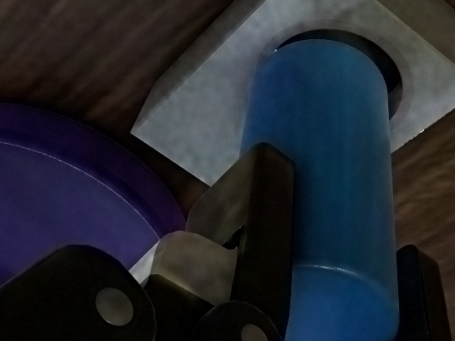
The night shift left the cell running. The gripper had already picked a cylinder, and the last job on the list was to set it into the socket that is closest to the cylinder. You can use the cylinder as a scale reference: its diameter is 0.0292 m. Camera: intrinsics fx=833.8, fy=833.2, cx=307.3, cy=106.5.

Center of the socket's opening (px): (333, 85)
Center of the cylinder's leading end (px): (318, 94)
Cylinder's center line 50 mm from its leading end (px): (308, 276)
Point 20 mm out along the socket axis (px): (318, 148)
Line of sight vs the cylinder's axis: 37 deg
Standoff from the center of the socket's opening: 4 mm
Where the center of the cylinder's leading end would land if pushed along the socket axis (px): (321, 83)
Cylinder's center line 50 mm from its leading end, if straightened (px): (271, 281)

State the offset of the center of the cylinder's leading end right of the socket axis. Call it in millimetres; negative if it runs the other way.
-3

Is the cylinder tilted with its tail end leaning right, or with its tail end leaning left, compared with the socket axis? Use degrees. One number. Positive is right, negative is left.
7

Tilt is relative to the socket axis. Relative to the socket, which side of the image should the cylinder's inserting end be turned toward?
Right

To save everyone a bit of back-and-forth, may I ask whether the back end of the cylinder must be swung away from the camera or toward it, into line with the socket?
Away

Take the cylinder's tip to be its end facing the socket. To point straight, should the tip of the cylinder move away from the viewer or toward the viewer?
toward
